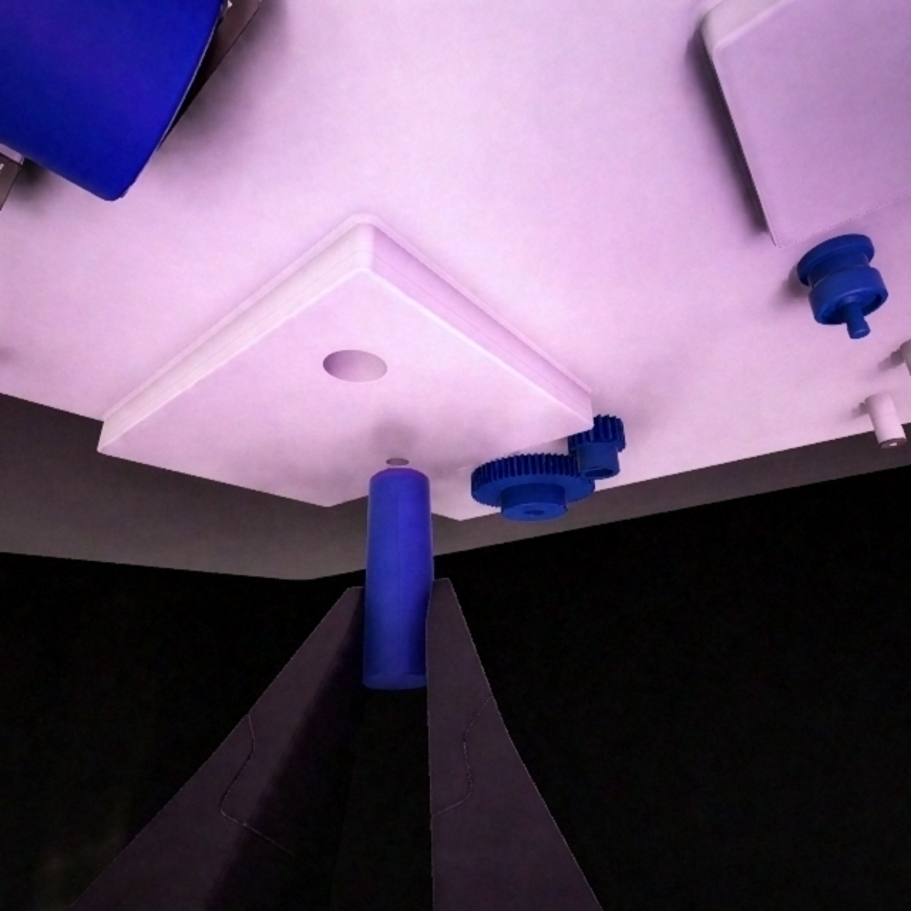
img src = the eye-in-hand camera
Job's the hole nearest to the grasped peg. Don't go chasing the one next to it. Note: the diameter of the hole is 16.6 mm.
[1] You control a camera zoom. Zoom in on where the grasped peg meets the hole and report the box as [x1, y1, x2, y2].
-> [40, 230, 570, 760]
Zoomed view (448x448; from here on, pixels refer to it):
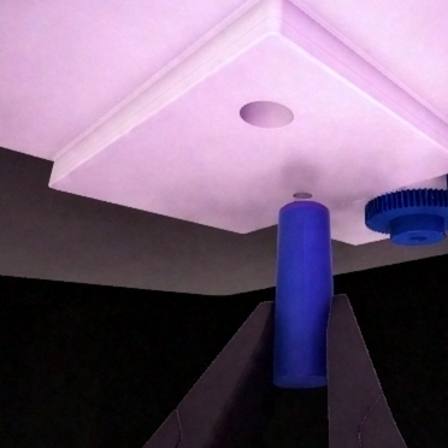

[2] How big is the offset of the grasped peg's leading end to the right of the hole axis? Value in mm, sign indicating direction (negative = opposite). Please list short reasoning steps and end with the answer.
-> Leading end at (304, 213), hole at (267, 116)
Gap along the axis ≈ 29.5 mm
Pushed straight in, it lands at (306, 129)
Its miss has a component of 39.6 px to the right
Scale that way ≈ 3.1 px/mm
Offset = 39.6 / 3.1 = 12.8 mm
Answer: 12.8

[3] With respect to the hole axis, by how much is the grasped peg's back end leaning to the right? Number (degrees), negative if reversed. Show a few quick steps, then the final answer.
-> Leading end at (304, 213)
30 mm back along its center line: (304, 306)
If it were straight, that would be at (302, 312)
The difference has a component of 1.3 px to the right
At about 3.58 px/mm, that's 1.3 / 3.58 = 0.4 mm
Its back end leans asin(0.4 / 30) = 1° that way, so its leading end points to the left
Answer: 1

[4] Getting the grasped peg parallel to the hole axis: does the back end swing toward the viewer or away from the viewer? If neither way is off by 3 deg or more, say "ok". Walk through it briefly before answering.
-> If it were straight, the grasped peg would be seen about 72° from end-on
It's seen about 59° from end-on
Its back end leans 72 - 59 = 13° toward the viewer, so its leading end points away from the viewer
Answer: Away

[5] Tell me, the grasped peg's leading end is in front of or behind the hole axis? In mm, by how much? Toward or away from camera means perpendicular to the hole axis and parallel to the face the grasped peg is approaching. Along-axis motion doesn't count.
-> 7.4 mm behind

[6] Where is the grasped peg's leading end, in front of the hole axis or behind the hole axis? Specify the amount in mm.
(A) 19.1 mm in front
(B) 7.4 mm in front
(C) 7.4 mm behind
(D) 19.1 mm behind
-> C

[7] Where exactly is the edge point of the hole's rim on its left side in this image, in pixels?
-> (239, 114)

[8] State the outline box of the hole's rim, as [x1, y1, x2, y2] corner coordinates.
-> [239, 101, 293, 129]

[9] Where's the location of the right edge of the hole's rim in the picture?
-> (293, 117)

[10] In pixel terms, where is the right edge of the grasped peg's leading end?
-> (329, 213)

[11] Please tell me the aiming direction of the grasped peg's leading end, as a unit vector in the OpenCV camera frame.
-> [-0.07, -0.82, 0.56]
